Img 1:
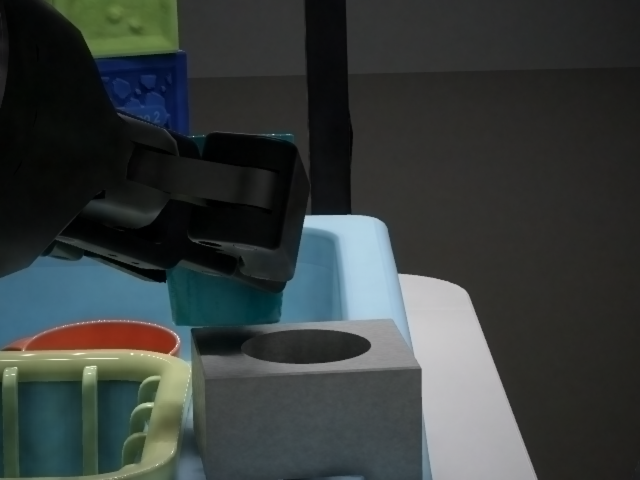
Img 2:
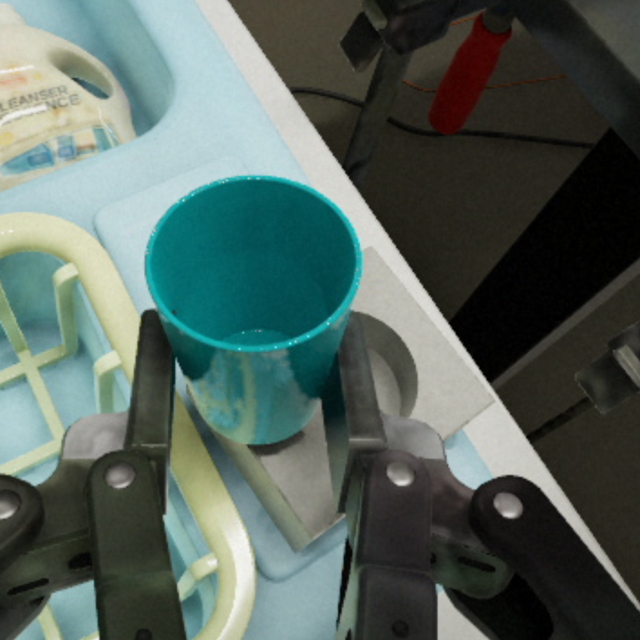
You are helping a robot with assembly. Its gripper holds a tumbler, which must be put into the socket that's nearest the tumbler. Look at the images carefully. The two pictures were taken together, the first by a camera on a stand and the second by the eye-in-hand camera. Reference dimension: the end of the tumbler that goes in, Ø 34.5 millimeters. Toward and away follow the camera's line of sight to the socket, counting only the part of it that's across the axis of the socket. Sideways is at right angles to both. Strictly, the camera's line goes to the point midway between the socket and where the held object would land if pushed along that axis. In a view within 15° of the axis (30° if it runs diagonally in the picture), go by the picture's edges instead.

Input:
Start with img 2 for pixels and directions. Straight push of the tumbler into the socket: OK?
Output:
No. Swing the tumbler's back end 10 degrees right and 7 degrees toward the camera, pivoting on its lower end. Move the tumbler 19.0 mm right and 13.7 mm away from the camera. Then guide it straight in.
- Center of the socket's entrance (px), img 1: (306, 346)
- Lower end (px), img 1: (226, 323)
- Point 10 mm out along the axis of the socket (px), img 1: (305, 311)
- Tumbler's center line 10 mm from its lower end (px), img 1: (225, 288)
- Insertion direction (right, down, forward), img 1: [0.02, 0.97, 0.23]
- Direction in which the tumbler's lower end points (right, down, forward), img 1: [0.03, 1.00, 0.02]
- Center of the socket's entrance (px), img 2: (347, 377)
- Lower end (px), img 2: (258, 386)
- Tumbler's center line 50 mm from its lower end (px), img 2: (253, 265)
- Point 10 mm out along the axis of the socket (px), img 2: (355, 364)
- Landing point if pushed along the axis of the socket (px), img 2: (256, 392)
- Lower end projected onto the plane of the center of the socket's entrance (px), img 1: (227, 341)
